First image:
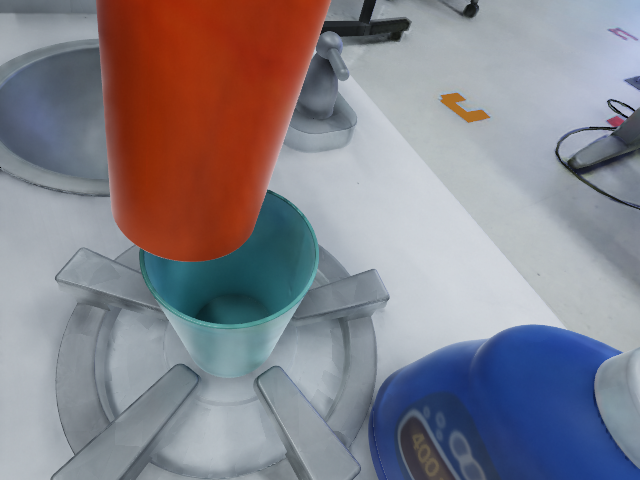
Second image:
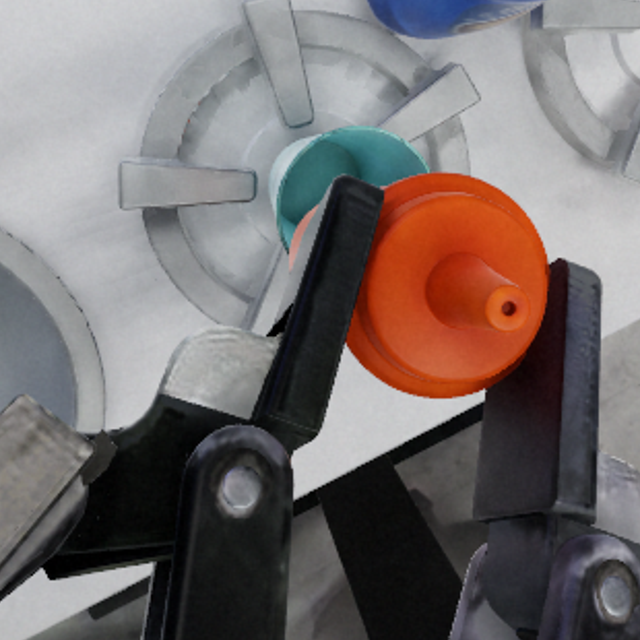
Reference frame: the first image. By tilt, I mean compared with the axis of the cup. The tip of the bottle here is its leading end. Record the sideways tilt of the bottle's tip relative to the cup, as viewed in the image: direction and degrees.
Left, 9.7°
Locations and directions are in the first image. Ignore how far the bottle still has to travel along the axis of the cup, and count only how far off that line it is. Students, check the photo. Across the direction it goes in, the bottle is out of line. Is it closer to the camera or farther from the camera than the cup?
Farther
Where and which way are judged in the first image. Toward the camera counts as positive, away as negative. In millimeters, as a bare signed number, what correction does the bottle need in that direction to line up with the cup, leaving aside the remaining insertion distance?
6.2
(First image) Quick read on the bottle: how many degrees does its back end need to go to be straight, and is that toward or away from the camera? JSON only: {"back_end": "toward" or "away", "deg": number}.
{"back_end": "toward", "deg": 2.4}
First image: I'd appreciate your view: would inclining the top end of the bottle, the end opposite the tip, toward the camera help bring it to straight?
Yes
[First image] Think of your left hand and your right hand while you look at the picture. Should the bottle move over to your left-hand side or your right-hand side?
It should move over to the right-hand side.
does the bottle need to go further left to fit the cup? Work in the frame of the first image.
no
